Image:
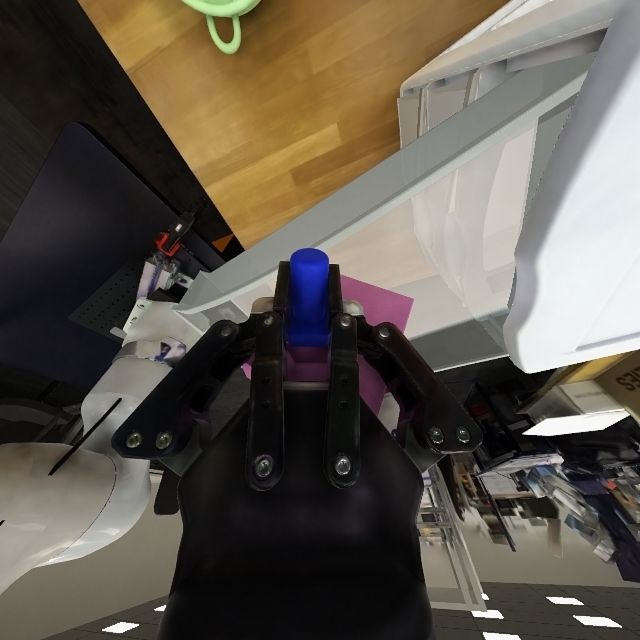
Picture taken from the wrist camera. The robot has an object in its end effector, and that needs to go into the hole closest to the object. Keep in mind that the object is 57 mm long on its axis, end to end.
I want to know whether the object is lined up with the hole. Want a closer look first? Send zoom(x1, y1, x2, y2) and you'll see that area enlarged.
zoom(240, 210, 410, 380)
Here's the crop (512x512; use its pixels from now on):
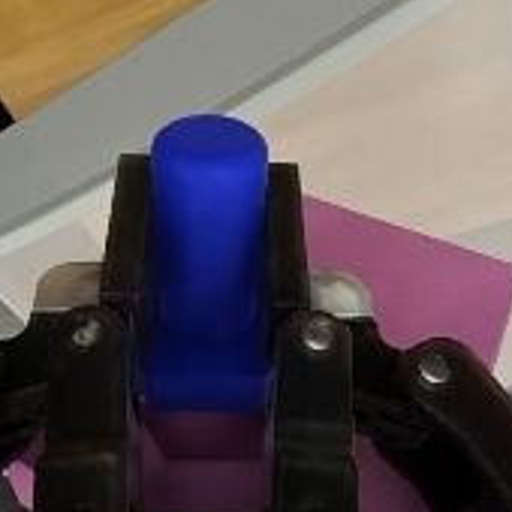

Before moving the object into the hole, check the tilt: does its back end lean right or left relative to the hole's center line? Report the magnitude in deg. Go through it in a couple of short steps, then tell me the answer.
Leading end at [207, 344]
50 mm back along its center line: [210, 168]
If it were straight, that would be at [210, 169]
The difference has a component of 0.5 px left
At about 5.13 px/mm, that's 0.5 / 5.13 = 0.1 mm
Its back end leans asin(0.1 / 50) = 0° that way
Answer: 0 degrees

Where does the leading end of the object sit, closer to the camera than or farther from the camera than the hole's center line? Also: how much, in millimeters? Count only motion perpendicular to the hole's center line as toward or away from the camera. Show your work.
Leading end at [207, 344], hole at [223, 382]
Gap along the axis ≈ 1.8 mm
Pushed straight in, it lands at [207, 349]
Its miss has a component of 32.1 px farther from the camera
Scale that way ≈ 3.0 px/mm
Offset = 32.1 / 3.0 = 10.7 mm
Answer: 10.7 mm farther

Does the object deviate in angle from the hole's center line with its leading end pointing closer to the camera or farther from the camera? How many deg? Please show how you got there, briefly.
Leading end at [207, 344]
50 mm back along its center line: [210, 168]
If it were straight, that would be at [210, 169]
The difference has a component of 1.2 px farther from the camera
At about 2.66 px/mm, that's 1.2 / 2.66 = 0.5 mm
Its back end leans asin(0.5 / 50) = 1° that way, so its leading end points closer to the camera
Answer: 1 degree closer

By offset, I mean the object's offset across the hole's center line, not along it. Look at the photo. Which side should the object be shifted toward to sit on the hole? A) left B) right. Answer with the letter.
B

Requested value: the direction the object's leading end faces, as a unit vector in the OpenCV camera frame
[-0.05, 0.71, 0.71]

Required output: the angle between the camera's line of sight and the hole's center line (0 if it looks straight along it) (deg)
40
